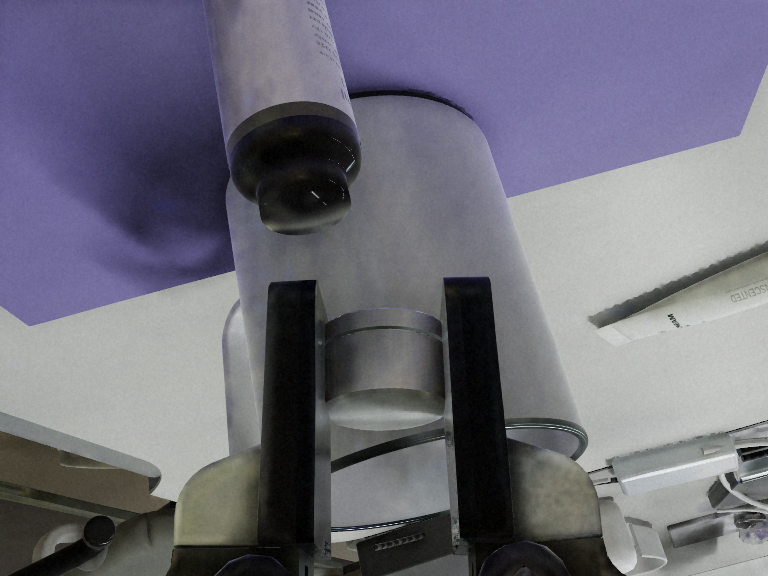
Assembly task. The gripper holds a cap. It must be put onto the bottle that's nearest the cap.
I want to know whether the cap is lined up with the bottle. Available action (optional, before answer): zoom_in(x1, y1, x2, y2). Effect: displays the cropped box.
zoom_in(110, 60, 500, 450)
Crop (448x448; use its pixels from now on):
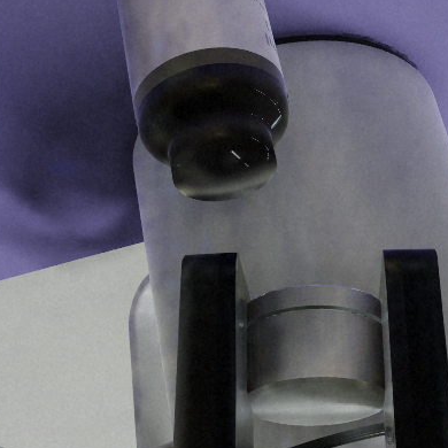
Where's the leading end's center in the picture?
[313, 315]
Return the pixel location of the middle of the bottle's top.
[225, 172]
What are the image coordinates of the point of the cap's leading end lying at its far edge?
[317, 343]
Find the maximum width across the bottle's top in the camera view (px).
106
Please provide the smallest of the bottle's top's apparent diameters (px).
59
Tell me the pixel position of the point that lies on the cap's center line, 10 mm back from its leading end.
[315, 380]
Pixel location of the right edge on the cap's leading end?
[387, 311]
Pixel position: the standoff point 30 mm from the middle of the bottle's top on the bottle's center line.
[261, 351]
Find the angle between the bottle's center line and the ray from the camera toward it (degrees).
56.3
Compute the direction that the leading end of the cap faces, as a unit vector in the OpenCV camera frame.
[-0.03, -0.89, 0.46]
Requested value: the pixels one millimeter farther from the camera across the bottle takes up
3.7
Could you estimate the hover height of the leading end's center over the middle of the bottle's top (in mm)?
24.1
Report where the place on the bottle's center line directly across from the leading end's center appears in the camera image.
[253, 313]
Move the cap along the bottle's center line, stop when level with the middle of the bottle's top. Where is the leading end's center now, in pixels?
[281, 178]
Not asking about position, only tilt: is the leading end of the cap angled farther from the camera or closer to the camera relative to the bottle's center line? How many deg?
0.1° closer
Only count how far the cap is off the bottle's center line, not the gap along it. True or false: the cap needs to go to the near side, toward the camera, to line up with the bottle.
True
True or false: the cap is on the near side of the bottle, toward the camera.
False
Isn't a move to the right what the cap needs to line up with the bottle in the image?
No
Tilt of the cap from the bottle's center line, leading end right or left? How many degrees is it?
10.2° right
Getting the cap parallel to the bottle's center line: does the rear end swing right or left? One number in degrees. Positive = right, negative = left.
10.2
